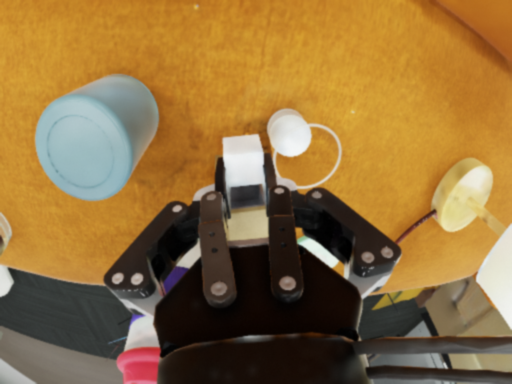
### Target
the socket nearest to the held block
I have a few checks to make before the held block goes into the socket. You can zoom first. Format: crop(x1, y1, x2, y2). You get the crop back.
crop(210, 140, 320, 250)
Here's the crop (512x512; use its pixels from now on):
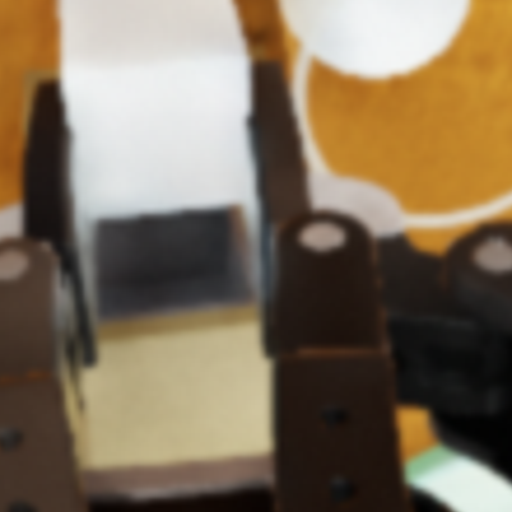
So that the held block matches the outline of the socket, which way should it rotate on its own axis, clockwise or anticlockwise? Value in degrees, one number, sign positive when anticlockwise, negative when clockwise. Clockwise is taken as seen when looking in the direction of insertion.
1
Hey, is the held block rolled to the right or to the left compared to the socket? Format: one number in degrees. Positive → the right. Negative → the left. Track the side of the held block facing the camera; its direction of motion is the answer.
-1
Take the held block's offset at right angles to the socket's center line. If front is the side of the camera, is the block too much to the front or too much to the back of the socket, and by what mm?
Too much to the front, 4 mm.
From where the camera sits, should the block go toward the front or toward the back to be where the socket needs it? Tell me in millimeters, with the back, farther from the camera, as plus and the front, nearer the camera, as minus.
+4 mm
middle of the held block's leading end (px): (160, 162)
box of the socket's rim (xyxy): [75, 205, 251, 319]
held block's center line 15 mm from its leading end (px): (153, 77)
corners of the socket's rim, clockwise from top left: (75, 223), (227, 205), (251, 298), (82, 319)
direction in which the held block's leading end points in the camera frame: [0.04, 0.77, 0.64]
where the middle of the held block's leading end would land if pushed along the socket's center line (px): (170, 271)
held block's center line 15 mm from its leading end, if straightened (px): (152, 73)
